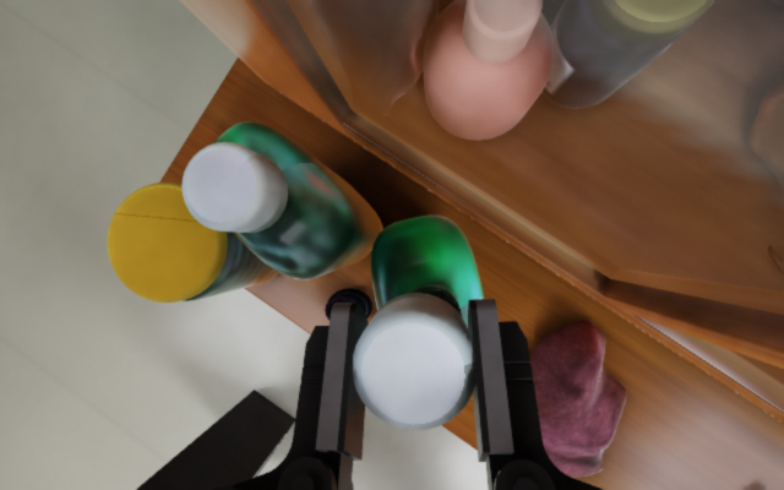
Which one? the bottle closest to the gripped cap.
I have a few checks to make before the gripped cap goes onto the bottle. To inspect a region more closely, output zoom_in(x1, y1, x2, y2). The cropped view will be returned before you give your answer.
zoom_in(370, 260, 540, 430)
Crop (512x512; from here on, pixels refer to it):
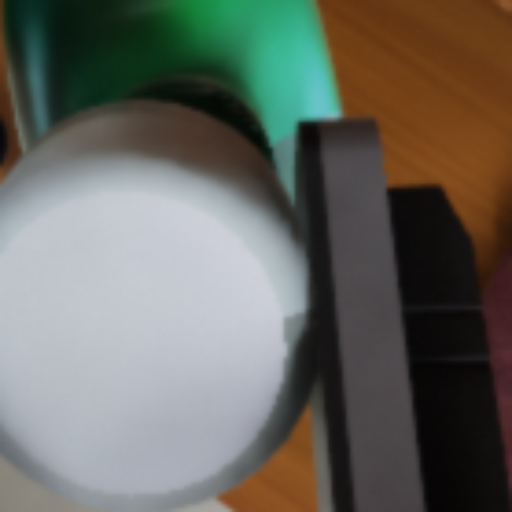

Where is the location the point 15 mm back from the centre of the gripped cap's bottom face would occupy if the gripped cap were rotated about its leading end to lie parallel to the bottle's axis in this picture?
(138, 296)

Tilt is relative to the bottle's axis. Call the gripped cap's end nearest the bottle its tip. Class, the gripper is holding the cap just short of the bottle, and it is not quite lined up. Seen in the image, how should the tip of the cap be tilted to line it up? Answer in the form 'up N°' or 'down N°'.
down 4°

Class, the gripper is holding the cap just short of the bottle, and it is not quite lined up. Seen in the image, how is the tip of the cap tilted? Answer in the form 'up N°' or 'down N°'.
up 4°

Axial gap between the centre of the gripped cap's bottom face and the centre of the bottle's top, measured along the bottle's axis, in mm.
Unclear from nearly end-on: probably 10 to 26 mm. A side view would help.

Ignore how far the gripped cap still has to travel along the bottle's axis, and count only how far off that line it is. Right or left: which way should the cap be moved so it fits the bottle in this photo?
right

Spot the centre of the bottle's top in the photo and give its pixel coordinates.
(181, 199)

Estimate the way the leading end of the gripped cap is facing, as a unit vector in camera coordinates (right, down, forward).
[0.11, -0.07, 0.99]

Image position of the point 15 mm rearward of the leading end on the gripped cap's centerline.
(134, 307)

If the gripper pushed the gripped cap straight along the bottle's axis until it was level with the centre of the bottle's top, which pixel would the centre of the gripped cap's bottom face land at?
(147, 219)

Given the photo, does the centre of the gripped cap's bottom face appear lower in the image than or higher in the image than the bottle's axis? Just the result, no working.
Lower

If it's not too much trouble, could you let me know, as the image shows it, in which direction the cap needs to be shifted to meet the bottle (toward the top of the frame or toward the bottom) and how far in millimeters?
Toward the top of the frame, 2.4 mm

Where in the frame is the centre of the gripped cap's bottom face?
(143, 256)

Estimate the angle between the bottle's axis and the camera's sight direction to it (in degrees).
11

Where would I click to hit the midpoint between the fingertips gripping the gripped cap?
(136, 227)
